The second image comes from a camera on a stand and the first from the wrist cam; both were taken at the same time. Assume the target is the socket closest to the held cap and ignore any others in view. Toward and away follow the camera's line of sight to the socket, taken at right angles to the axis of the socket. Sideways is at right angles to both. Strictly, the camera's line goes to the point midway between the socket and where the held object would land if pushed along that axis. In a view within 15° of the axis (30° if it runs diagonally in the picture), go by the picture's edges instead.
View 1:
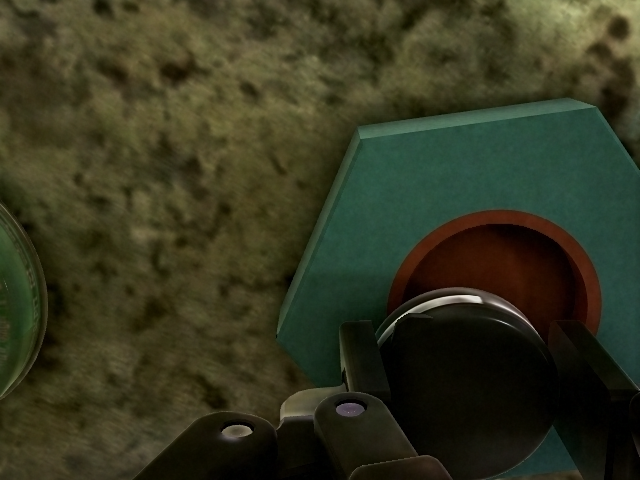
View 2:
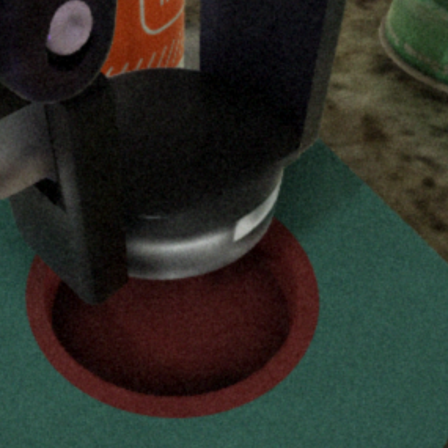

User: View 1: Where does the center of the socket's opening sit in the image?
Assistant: [493, 313]
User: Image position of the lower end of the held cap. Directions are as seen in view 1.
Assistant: [453, 371]
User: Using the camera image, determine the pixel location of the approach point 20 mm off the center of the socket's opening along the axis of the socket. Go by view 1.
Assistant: [514, 350]
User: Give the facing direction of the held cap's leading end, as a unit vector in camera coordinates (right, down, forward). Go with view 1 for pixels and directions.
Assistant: [0.01, -0.26, 0.97]
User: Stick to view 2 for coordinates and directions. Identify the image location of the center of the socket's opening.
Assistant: [165, 278]
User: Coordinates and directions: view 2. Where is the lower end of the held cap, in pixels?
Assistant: [159, 192]
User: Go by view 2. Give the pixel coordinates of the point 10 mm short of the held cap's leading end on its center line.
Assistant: [158, 150]
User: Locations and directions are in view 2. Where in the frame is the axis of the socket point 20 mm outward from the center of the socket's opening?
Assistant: [163, 195]
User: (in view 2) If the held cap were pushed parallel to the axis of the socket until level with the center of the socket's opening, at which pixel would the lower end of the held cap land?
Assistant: [159, 216]
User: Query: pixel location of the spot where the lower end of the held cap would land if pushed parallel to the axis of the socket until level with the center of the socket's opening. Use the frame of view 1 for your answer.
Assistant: [449, 358]
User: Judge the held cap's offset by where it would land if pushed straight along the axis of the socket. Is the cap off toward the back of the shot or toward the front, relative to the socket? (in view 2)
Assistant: Toward the back
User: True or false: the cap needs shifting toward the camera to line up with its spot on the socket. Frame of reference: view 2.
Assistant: True
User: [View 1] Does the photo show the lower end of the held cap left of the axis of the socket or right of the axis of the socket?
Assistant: Left
